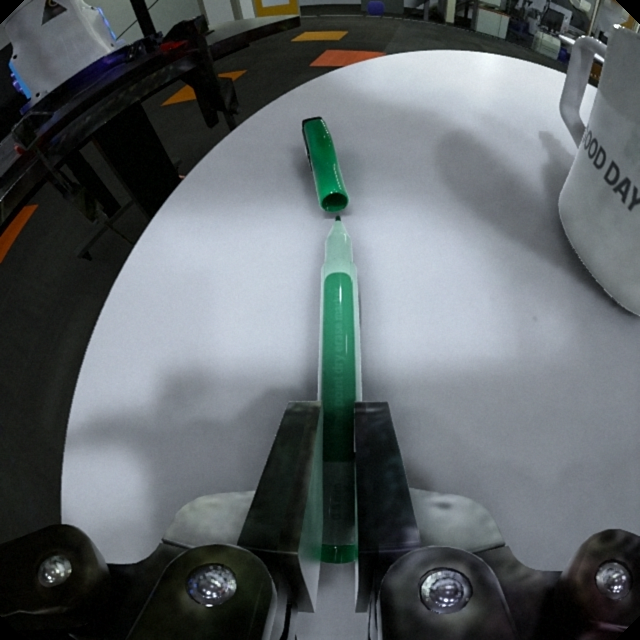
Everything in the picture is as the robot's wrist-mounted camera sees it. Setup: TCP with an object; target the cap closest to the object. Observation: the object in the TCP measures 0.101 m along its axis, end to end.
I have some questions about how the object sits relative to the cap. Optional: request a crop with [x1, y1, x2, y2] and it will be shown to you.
[290, 160, 410, 280]
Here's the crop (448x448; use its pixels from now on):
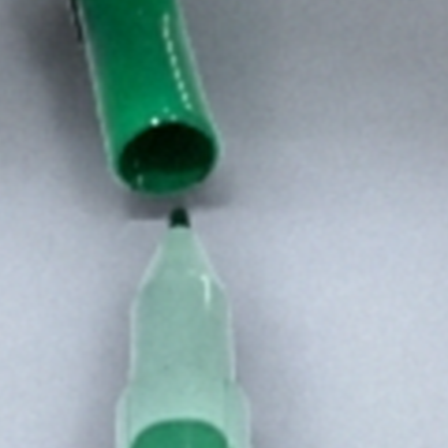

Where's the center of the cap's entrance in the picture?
(166, 158)

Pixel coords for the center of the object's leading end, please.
(179, 202)

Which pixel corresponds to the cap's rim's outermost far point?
(175, 190)

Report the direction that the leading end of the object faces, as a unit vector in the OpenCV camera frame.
[0.02, -0.87, 0.49]

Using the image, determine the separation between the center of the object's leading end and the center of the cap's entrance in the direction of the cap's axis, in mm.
3.1

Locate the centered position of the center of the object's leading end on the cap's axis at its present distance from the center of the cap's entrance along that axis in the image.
(173, 181)

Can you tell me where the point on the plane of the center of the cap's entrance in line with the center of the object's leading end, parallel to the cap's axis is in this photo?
(172, 179)

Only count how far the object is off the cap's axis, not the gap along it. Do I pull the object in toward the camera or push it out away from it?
Pull it in toward the camera, 3.0 mm.

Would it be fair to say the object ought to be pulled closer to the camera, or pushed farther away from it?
pulled

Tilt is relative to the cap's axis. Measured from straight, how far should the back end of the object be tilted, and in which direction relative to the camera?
8°, away from the camera

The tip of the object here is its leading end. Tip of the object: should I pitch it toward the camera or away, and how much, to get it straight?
Toward, 8°

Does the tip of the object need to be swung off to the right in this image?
No.

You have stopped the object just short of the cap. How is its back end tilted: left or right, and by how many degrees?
Left, 9°

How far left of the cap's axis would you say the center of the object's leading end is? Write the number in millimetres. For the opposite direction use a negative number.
0.0
